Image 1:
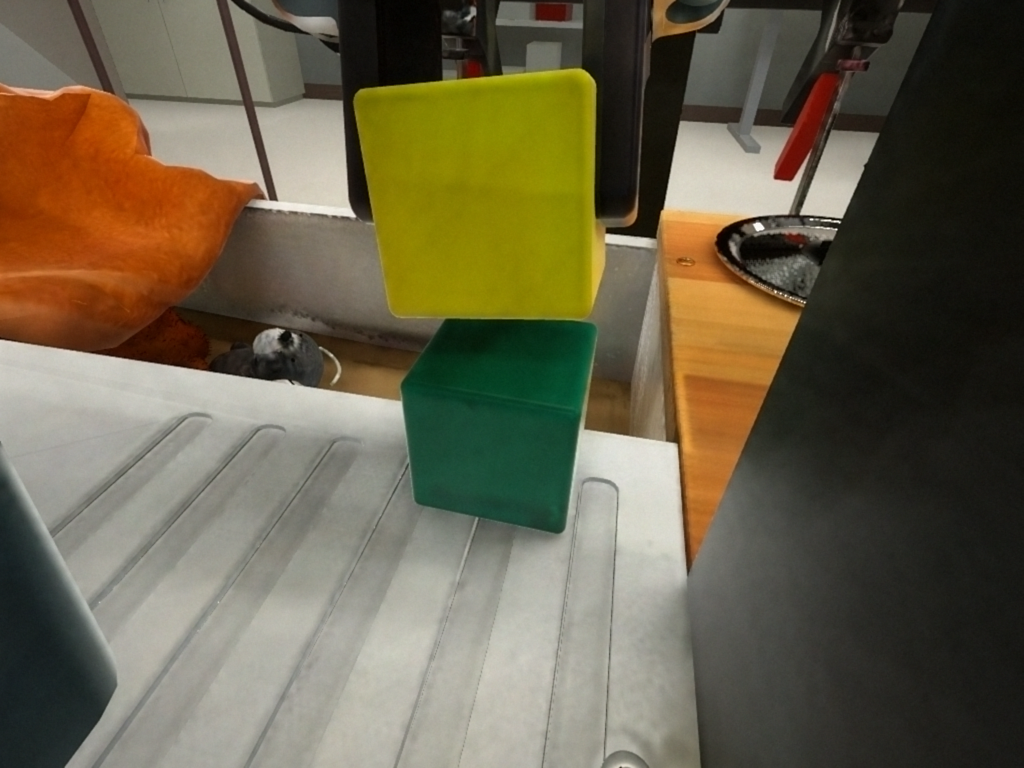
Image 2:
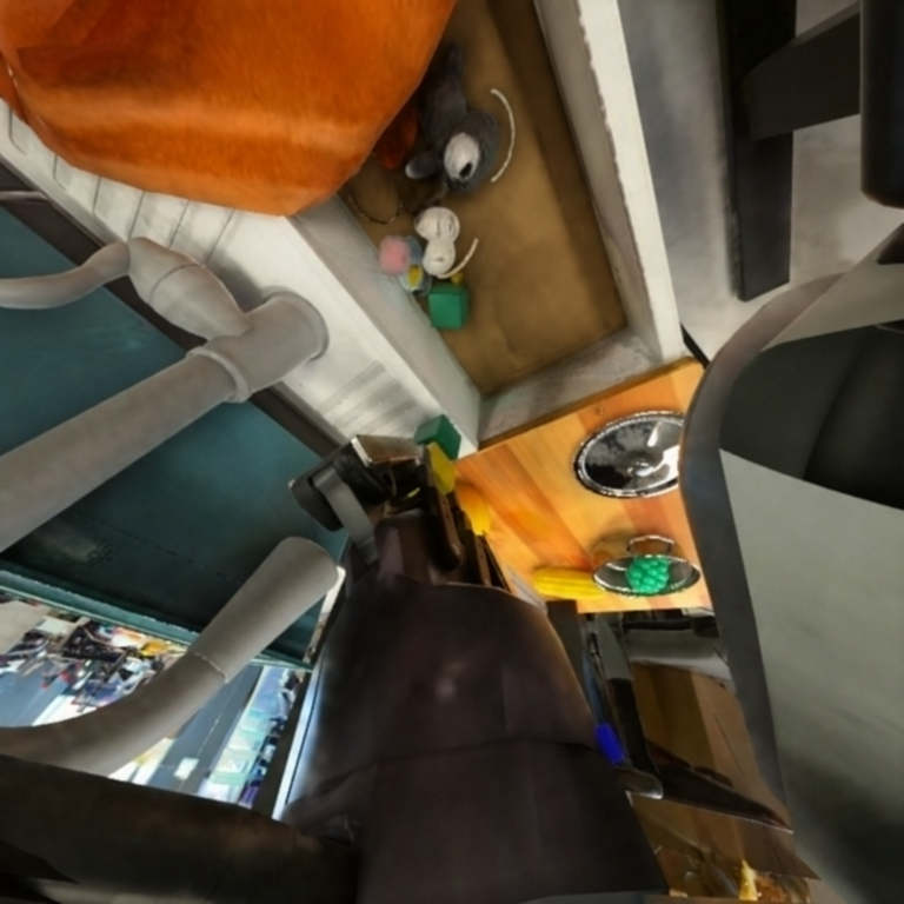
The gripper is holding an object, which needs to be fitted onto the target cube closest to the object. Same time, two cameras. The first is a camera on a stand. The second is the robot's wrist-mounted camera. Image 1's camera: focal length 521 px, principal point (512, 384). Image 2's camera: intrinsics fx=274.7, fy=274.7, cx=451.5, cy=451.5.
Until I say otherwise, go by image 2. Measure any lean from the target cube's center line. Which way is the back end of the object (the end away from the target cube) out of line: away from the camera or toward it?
Toward it

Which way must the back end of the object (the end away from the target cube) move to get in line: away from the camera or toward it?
Away from the camera
